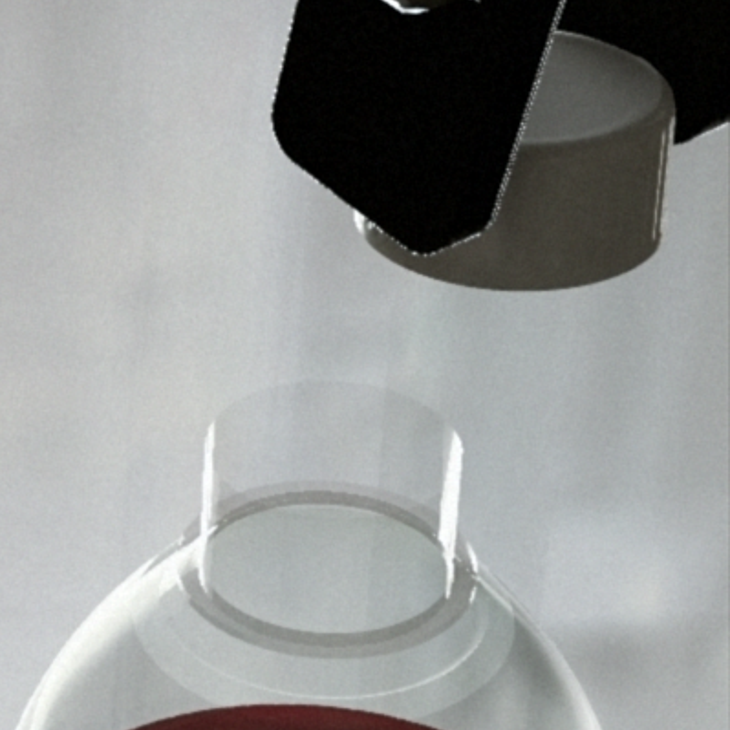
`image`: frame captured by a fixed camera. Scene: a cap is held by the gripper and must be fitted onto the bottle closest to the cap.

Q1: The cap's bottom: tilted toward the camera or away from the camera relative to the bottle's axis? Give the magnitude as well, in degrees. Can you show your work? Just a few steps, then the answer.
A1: If it were straight, the cap would be seen about 61° from end-on
It's seen about 63° from end-on
Its tail end leans 63 - 61 = 2° away from the camera, so its bottom points toward the camera
So: Toward, 2 degrees
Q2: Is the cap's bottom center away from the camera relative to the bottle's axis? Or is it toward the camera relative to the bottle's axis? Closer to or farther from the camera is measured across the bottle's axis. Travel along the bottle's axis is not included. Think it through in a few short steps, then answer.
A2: Bottom at [510, 217], bottle at [325, 558]
Gap along the axis ≈ 36.7 mm
Pushed straight on, it lands at [474, 552]
Its miss has a component of 18.7 px away from the camera
Scale that way ≈ 5.97 px/mm
Offset = 18.7 / 5.97 = 3.1 mm
So: Away
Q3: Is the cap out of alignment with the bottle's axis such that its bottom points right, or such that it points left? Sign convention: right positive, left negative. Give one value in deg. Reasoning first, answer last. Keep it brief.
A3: Bottom at [510, 217]
10 mm back along its center line: [518, 116]
If it were straight, that would be at [520, 118]
The difference has a component of 2.9 px left
At about 11.54 px/mm, that's 2.9 / 11.54 = 0.3 mm
Its tail end leans asin(0.3 / 10) = 2° that way, so its bottom points right
So: 2
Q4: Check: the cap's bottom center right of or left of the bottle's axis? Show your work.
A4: Bottom at [510, 217], bottle at [325, 558]
Gap along the axis ≈ 36.7 mm
Pushed straight on, it lands at [474, 552]
Its miss has a component of 147.4 px right
Scale that way ≈ 10.58 px/mm
Offset = 147.4 / 10.58 = 13.9 mm
So: Right
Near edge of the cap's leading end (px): [506, 291]
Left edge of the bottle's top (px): [175, 545]
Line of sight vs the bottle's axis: 55 degrees
